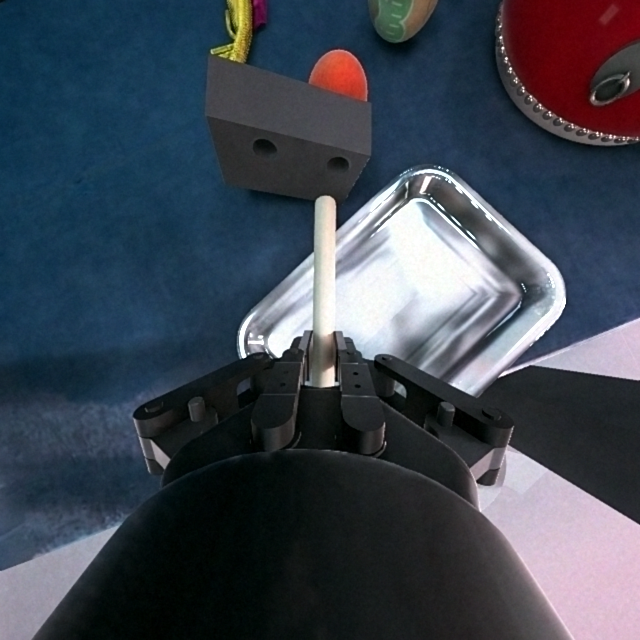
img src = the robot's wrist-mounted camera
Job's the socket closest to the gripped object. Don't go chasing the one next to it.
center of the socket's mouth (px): (337,166)
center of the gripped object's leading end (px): (325,200)
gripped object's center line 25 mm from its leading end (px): (324,229)
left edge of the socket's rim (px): (326,166)
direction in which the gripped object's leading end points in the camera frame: [0.02, -0.99, 0.10]
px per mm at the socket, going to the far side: 1.0
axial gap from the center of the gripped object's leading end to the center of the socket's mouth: 23.0 mm
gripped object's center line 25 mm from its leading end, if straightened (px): (324,230)
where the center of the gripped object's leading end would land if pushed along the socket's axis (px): (325,173)

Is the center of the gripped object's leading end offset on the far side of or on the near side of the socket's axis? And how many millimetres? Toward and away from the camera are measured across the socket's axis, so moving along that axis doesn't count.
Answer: 7.3 mm to the far side

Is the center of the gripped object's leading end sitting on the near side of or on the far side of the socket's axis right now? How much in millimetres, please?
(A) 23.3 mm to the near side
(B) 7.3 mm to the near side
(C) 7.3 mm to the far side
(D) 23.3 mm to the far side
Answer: C

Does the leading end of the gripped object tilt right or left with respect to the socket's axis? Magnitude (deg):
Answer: 0 deg

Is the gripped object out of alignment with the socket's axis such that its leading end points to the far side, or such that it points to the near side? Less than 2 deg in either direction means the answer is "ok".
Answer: ok
